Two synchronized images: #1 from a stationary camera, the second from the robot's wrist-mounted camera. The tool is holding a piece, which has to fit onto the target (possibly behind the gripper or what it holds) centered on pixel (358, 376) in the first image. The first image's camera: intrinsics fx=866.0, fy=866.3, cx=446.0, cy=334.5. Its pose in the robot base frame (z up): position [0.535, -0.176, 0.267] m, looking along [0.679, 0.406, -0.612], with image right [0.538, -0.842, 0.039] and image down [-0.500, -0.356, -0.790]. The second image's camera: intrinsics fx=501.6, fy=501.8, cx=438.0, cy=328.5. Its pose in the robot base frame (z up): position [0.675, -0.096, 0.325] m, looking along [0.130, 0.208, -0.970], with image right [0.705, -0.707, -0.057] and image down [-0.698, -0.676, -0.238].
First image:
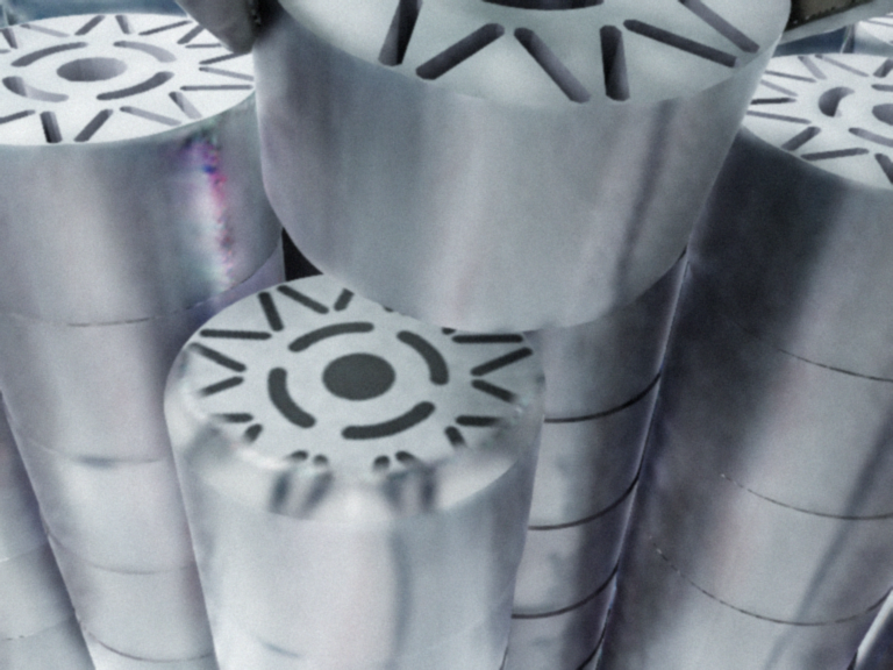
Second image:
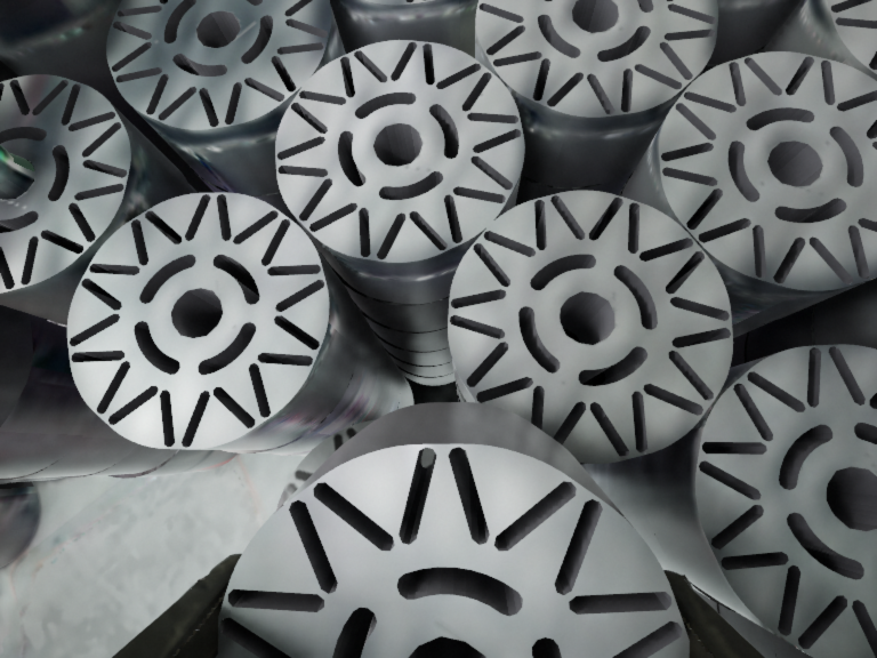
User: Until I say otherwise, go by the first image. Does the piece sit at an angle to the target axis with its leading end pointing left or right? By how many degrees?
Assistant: Left, 3°
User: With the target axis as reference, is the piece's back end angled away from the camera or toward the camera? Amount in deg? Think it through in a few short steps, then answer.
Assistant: If it were straight, the piece would be seen about 64° from end-on
It's seen about 50° from end-on
Its back end leans 64 - 50 = 14° toward the camera, so its leading end points away from the camera
Answer: Toward, 14°
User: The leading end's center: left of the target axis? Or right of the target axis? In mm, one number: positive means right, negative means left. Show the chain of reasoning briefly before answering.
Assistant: Leading end at [481, 164], target at [358, 376]
Gap along the axis ≈ 43.6 mm
Pushed straight on, it lands at [468, 358]
Its miss has a component of 108.8 px right
Scale that way ≈ 4.97 px/mm
Offset = 108.8 / 4.97 = 21.9 mm
Answer: 21.9
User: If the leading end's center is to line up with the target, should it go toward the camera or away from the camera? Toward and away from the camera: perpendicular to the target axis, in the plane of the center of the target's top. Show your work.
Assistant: The first image: leading end at [481, 164], target at [358, 376]
The second image: leading end at [452, 559], target at [385, 536]
Let g be the gap along the axis, d the offset away from the first image's camera, and s the offset to the right in the first image
s ≈ 21.9 mm
In the first image it looks 36.1 mm out along the axis: 0.76 g + 0.65 d - 0.05 s = 36.1
In the second image it looks -7.7 mm out along the axis: 0.22 g - 0.81 d - 0.55 s = -7.7
Solving: g = 43.4 mm, d = 6.4 mm
Answer: Toward
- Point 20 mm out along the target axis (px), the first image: [356, 293]
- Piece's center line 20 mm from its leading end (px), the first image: [498, 65]
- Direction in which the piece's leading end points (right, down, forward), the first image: [-0.10, 0.61, 0.78]
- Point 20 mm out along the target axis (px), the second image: [374, 548]
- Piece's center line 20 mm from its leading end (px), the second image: [450, 608]
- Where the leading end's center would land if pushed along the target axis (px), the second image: [456, 531]
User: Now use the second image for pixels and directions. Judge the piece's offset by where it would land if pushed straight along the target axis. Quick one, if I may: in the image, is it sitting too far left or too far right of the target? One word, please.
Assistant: right
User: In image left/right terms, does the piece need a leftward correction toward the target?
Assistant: Yes
